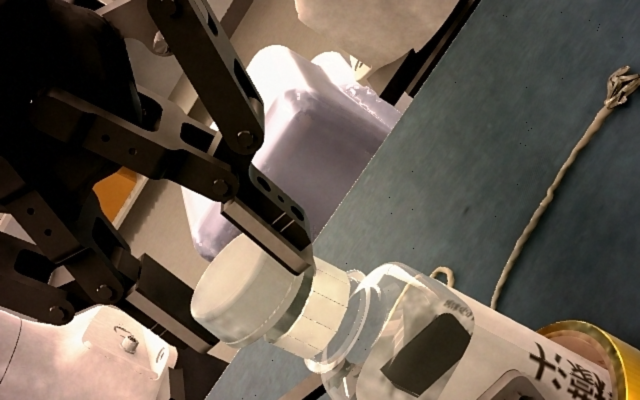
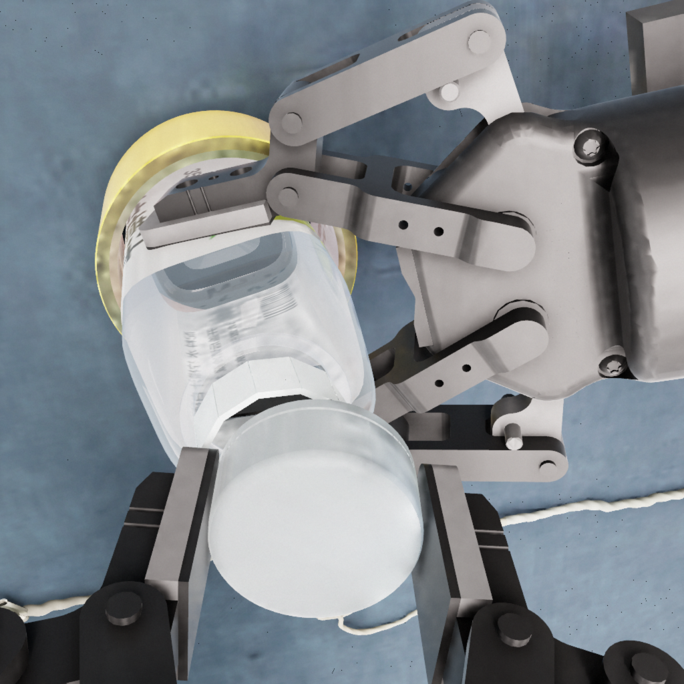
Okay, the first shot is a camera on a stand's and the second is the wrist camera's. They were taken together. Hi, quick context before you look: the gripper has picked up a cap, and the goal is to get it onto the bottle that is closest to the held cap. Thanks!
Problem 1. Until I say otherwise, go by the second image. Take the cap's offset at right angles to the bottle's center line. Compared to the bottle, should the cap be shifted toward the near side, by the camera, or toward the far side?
Toward the near side, 3.2 mm.
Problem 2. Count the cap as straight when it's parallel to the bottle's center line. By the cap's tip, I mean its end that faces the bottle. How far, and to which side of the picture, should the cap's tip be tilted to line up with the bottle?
12° to the left
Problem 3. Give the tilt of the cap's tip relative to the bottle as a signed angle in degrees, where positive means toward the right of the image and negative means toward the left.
+12°
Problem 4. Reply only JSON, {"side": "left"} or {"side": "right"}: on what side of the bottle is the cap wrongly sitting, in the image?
{"side": "right"}
